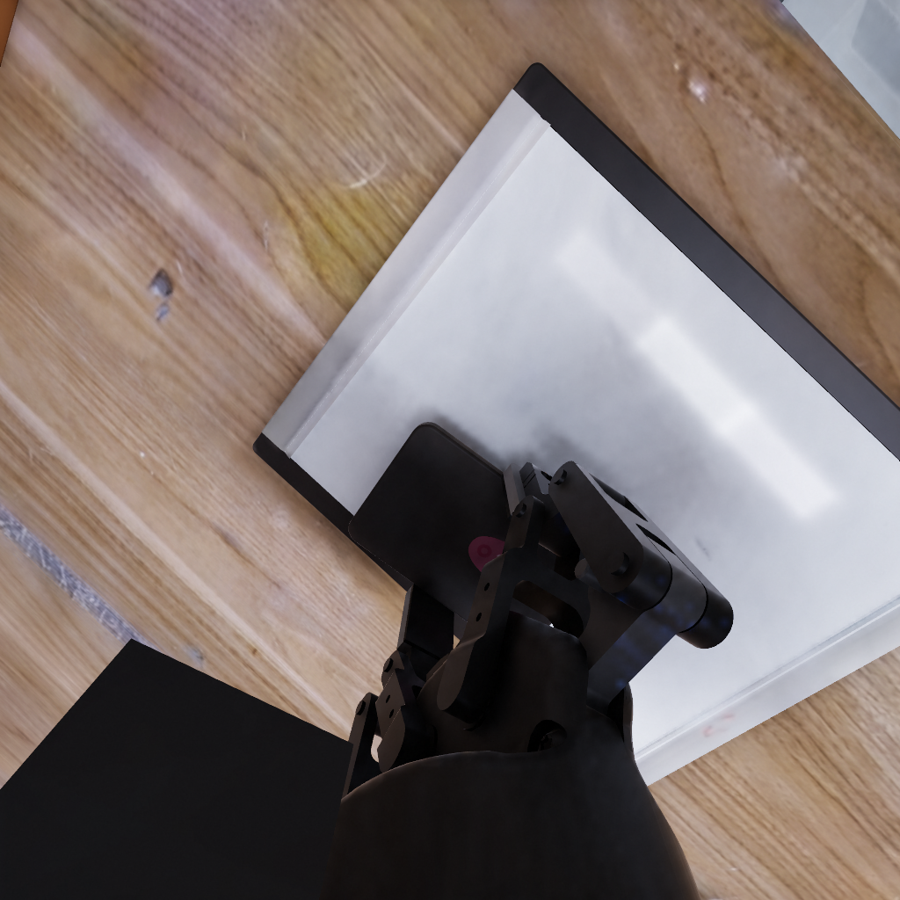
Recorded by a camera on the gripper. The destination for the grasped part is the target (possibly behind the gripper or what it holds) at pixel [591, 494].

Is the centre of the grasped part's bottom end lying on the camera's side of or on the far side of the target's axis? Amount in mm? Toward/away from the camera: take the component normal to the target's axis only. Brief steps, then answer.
Leading end at [474, 538], target at [591, 494]
Gap along the axis ≈ 27.6 mm
Pushed straight on, it lands at [484, 513]
Its miss has a component of 34.8 px away from the camera
Scale that way ≈ 1.95 px/mm
Offset = 34.8 / 1.95 = 17.8 mm
=> 17.8 mm to the far side
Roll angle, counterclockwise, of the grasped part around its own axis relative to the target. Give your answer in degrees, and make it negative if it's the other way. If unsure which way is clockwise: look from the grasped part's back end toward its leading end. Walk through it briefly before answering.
Across its leading end, its midline runs from [384, 473] to [563, 603]
Matched to the target, that would run from [391, 464] to [555, 611]
So it's rolled about 7° counterclockwise
=> 7
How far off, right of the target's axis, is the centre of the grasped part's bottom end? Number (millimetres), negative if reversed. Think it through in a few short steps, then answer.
Leading end at [474, 538], target at [591, 494]
Gap along the axis ≈ 27.6 mm
Pushed straight on, it lands at [484, 513]
Its miss has a component of 103.6 px left
Scale that way ≈ 2.14 px/mm
Offset = 103.6 / 2.14 = 48.4 mm
=> -48.4
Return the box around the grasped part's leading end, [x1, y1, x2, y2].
[347, 414, 613, 650]
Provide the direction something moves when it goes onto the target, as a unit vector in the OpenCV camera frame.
[0.22, -0.27, 0.94]
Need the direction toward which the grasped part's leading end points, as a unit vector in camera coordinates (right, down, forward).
[0.18, -0.28, 0.94]
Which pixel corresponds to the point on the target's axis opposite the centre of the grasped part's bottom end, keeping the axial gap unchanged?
[595, 519]
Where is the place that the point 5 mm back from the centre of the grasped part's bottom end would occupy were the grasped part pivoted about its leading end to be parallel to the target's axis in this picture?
[472, 544]
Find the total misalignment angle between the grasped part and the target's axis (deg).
2
